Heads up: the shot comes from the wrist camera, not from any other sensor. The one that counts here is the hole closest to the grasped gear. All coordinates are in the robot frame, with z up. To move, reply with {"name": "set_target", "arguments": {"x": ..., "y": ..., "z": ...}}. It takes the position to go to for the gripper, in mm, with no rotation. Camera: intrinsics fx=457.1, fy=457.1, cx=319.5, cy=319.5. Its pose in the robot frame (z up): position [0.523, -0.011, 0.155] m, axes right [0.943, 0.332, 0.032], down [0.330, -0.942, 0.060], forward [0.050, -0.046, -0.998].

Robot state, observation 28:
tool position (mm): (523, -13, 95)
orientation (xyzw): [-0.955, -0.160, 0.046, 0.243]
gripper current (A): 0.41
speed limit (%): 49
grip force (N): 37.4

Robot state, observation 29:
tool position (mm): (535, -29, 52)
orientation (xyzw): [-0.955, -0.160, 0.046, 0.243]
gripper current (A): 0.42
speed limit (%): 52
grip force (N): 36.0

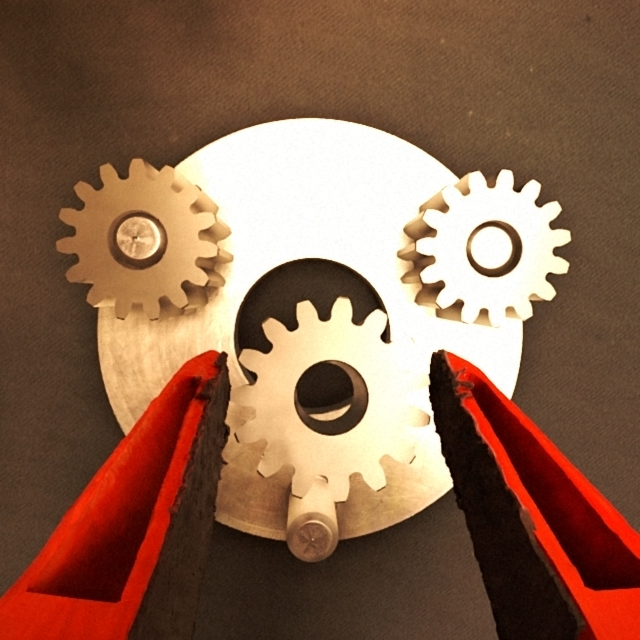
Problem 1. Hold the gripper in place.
{"name": "set_target", "arguments": {"x": 535, "y": -29, "z": 52}}
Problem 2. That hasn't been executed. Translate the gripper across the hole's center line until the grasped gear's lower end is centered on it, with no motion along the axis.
{"name": "set_target", "arguments": {"x": 528, "y": -19, "z": 52}}
